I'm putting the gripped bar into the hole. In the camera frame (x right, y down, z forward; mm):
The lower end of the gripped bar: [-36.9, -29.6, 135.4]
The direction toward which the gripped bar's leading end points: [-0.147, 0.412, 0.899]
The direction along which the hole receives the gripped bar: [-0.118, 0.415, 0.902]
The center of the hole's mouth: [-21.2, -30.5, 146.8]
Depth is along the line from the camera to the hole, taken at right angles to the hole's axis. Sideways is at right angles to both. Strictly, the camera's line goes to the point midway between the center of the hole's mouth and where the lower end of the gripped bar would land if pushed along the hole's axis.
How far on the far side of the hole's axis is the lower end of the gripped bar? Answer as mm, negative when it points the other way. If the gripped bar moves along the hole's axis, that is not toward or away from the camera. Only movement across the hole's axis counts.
-3

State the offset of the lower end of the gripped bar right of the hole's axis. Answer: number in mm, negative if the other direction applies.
-17

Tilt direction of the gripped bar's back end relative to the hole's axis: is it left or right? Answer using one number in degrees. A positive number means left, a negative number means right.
-2

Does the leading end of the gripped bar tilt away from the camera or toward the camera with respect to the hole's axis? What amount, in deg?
0°
